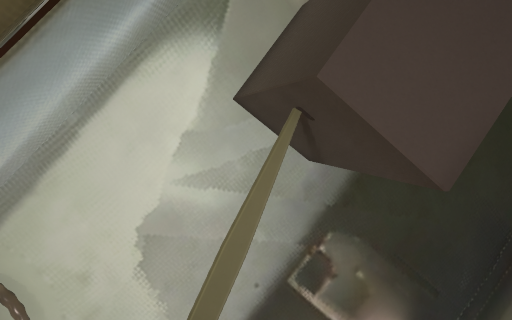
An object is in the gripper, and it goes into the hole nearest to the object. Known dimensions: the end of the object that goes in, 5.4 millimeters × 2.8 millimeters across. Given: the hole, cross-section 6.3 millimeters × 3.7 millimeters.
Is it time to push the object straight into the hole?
No. Swing the object's back end 11.3 deg left, pivoting on its leading end. Roll it 4.9 deg clockwise, as seen from its back end. Move the object 2 mm right and 1 mm away from the camera. Then push it straight in.
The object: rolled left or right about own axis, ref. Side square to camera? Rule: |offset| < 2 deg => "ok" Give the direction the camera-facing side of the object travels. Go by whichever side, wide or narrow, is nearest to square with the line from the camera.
Right
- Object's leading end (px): [297, 110]
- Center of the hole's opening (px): [305, 113]
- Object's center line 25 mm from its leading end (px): [260, 192]
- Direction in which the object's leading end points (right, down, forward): [0.41, -0.90, 0.11]
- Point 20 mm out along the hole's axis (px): [264, 170]
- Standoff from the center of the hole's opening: 1 mm
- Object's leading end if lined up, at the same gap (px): [303, 116]
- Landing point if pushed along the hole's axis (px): [299, 107]
